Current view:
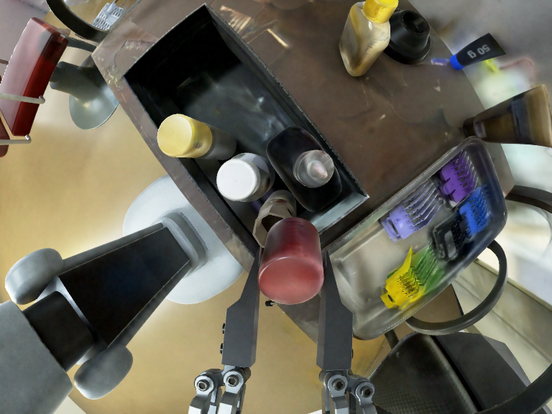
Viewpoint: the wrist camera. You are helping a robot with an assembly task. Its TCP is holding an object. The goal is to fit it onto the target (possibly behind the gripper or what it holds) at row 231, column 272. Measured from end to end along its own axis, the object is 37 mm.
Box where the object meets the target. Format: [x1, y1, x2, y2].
[230, 190, 360, 320]
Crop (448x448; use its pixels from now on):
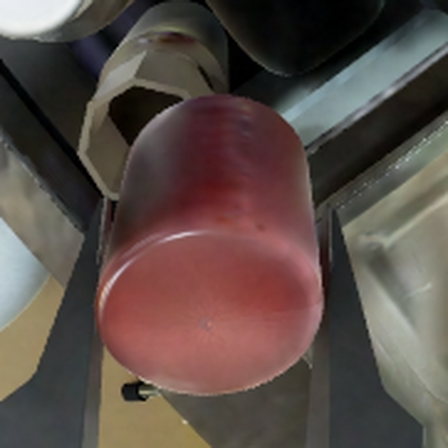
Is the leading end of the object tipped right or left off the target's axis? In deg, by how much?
left, 3 degrees
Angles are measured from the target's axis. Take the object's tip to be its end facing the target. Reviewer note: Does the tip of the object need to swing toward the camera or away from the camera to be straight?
The tip needs to swing 14° away from the camera.
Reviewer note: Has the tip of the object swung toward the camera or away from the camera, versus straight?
The tip has swung 14° toward the camera.
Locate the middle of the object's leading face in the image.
[216, 176]
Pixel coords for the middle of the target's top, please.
[145, 144]
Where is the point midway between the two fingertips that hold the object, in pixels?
[214, 203]
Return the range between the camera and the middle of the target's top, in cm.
15.8 cm
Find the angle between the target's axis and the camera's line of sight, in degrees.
17 degrees
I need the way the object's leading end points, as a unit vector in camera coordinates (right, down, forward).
[0.06, -0.41, 0.91]
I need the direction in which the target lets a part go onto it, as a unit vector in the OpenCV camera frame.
[0.07, -0.17, 0.98]
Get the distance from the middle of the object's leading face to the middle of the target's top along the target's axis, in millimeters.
17.7 mm
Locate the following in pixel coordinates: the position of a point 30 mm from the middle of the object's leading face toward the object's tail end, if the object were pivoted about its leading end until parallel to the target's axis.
[215, 244]
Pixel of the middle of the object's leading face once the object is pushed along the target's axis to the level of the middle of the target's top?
[217, 147]
